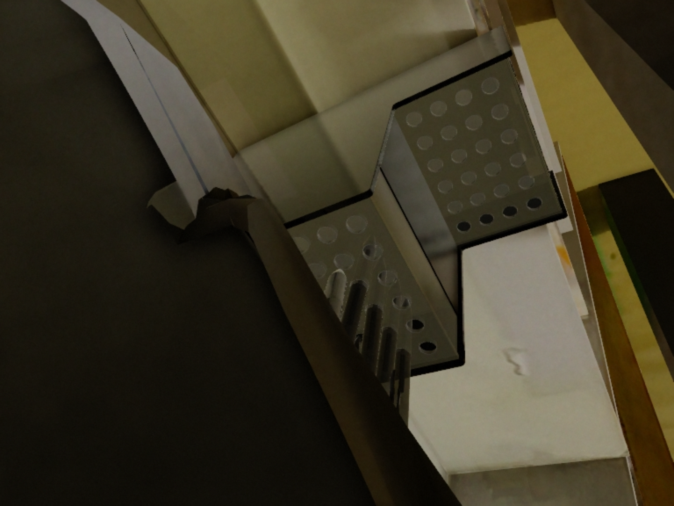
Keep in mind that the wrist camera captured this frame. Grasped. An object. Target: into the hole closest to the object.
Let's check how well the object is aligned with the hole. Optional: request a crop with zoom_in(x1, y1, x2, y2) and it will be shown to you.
zoom_in(290, 240, 390, 340)
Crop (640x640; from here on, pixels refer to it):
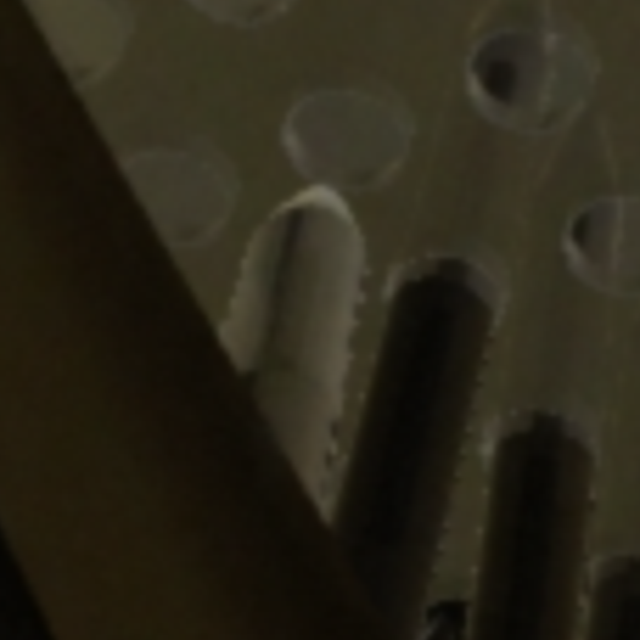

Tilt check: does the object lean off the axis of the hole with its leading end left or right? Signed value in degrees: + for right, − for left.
-1

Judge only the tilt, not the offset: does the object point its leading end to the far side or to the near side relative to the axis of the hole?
far side

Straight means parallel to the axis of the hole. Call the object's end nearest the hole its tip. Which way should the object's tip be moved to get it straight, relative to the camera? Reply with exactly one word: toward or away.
toward

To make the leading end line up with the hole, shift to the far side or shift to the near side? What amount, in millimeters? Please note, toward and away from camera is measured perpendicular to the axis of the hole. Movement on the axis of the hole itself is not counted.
0 mm

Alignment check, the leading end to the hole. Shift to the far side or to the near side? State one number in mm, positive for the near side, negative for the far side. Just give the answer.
0

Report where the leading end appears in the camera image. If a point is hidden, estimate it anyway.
(321, 203)

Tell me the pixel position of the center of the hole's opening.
(345, 141)

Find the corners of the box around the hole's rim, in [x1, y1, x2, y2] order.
[287, 94, 403, 188]

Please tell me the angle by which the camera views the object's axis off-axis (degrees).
19°

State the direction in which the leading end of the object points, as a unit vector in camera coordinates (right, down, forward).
[0.08, -0.28, 0.96]

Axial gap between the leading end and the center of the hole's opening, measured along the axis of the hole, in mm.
10 mm

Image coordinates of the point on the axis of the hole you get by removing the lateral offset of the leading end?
(324, 206)

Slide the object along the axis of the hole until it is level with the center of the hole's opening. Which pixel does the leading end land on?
(342, 138)
